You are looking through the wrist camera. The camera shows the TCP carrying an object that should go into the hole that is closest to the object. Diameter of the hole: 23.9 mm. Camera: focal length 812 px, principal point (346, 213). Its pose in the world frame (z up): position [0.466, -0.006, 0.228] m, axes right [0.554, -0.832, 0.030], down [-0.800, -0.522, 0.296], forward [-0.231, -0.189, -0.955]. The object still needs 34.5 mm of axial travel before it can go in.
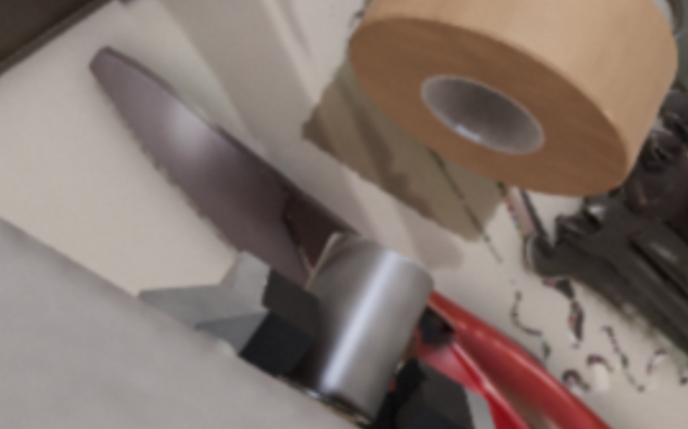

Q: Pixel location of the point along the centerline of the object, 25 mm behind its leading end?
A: (321, 390)

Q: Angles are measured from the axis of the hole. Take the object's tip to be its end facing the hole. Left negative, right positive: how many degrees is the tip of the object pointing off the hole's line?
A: -3°

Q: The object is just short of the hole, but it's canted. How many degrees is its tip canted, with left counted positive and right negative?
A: +3°

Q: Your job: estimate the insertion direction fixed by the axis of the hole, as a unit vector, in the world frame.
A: [0.88, 0.00, -0.47]

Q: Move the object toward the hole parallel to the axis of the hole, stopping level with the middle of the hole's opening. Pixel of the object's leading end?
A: (469, 100)

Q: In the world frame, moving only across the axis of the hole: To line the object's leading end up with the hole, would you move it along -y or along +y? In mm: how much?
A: -y, 4.3 mm

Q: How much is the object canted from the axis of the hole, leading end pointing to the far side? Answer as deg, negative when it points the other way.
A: 0

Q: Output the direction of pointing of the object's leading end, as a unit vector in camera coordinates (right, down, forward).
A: [0.43, -0.87, 0.25]

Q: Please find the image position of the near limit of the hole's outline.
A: (495, 91)

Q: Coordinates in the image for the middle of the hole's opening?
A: (481, 116)

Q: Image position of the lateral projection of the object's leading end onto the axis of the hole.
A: (397, 272)

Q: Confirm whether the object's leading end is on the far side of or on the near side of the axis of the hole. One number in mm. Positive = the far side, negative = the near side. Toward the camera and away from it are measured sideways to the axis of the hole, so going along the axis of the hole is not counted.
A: -3.9

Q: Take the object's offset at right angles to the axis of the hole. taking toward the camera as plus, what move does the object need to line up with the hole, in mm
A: -3.9 mm

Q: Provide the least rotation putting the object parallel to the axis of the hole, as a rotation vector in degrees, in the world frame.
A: [-1, -1, -3]

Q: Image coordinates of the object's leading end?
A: (383, 258)
